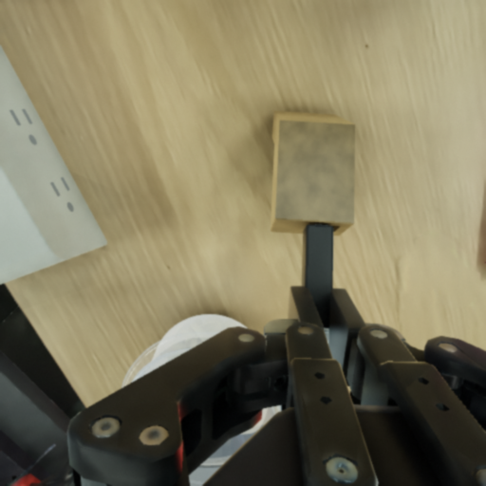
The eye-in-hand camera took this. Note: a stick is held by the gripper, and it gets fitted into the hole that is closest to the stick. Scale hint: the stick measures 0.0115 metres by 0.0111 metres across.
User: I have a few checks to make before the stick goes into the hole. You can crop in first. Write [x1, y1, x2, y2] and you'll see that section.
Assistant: [260, 210, 380, 330]
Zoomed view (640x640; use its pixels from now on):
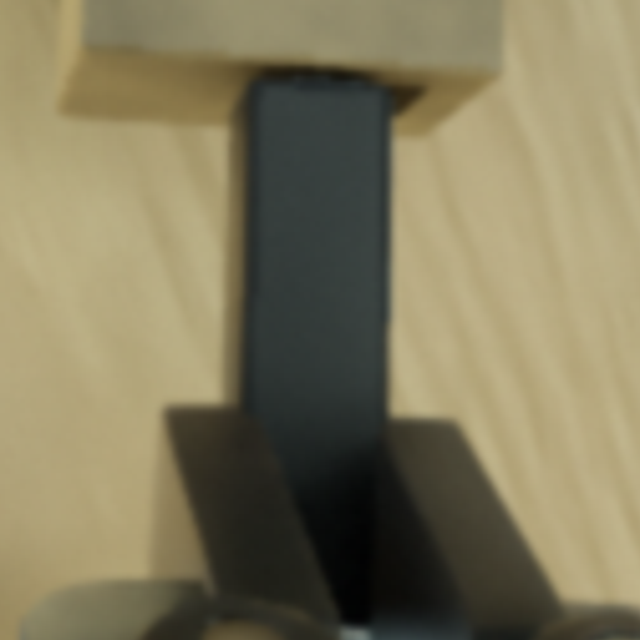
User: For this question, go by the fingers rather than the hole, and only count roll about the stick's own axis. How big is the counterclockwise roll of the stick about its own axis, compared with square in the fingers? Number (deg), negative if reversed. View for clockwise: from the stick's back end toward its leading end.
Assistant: +1
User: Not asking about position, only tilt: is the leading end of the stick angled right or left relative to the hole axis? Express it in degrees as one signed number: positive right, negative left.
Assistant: 0
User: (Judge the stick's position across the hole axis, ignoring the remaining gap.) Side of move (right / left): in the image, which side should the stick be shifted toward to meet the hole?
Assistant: Right
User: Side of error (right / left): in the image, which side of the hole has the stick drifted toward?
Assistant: Left
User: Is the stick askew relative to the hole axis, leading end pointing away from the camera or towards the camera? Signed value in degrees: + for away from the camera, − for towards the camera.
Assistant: 0
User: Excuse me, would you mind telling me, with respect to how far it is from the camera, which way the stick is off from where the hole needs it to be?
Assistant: Too near the camera
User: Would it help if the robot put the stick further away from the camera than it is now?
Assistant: Yes
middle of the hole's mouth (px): [330, 99]
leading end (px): [309, 91]
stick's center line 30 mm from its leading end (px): [303, 470]
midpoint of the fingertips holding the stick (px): [298, 526]
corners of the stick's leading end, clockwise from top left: [248, 72], [396, 79], [367, 109], [228, 102]
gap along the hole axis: 1.1 mm
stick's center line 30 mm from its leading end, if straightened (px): [299, 470]
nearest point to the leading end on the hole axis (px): [330, 112]
